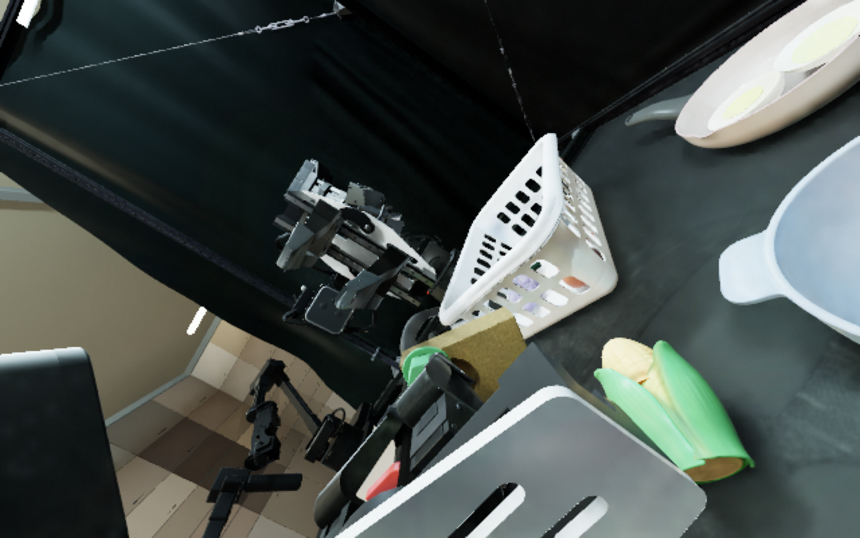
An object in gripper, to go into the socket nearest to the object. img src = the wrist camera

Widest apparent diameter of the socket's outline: 55 px
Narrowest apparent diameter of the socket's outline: 50 px

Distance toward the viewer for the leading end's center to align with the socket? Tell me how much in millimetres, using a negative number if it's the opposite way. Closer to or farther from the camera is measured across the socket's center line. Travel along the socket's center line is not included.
-16.4

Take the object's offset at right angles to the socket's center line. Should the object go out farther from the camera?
Yes

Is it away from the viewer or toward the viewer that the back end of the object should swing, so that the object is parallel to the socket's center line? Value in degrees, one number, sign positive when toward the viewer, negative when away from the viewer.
4

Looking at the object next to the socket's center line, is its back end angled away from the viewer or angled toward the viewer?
Away
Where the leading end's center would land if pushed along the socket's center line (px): (427, 365)
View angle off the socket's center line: 33°

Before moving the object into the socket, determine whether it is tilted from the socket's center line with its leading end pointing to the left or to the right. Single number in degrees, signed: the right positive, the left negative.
2
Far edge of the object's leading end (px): (430, 389)
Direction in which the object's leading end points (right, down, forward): [0.00, -0.24, 0.97]
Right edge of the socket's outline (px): (480, 380)
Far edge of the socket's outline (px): (455, 408)
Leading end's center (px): (428, 368)
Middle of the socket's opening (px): (452, 383)
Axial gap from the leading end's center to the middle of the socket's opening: 4.6 mm
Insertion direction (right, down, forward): [-0.02, -0.16, 0.99]
